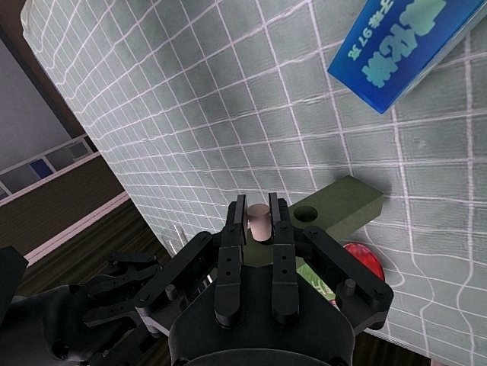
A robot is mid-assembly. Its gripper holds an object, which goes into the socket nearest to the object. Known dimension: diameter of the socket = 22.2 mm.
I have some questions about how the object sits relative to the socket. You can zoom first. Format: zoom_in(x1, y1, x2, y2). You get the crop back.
zoom_in(200, 190, 300, 290)
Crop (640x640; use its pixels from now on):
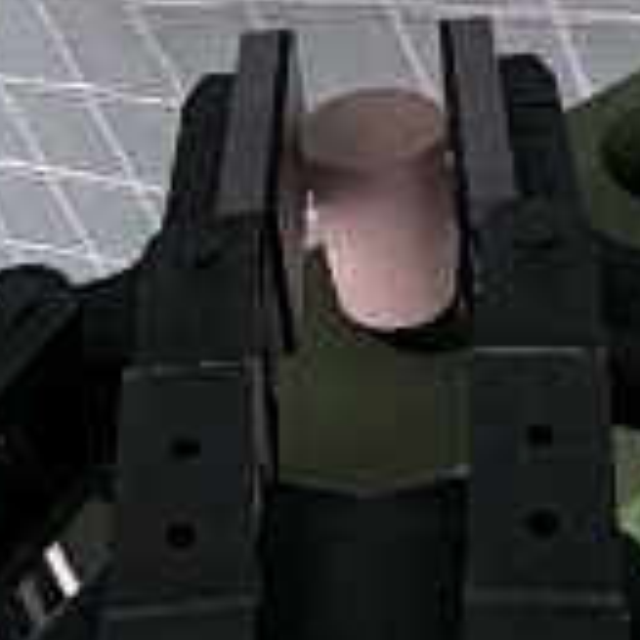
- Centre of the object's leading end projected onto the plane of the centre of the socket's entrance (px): (401, 312)
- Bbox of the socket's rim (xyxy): [352, 231, 514, 355]
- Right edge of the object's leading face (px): (456, 283)
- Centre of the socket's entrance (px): (432, 290)
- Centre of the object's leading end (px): (397, 291)
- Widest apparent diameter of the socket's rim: 162 px
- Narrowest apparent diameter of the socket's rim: 123 px
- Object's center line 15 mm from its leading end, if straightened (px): (384, 213)
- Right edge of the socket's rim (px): (513, 279)
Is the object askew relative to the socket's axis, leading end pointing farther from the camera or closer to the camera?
Closer
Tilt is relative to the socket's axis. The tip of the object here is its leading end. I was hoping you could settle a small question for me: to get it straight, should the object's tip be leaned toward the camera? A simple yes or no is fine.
No
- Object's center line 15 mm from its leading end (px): (383, 200)
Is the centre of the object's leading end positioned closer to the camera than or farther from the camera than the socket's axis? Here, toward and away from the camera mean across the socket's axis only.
Closer
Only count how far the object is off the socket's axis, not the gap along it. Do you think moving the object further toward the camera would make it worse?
Yes
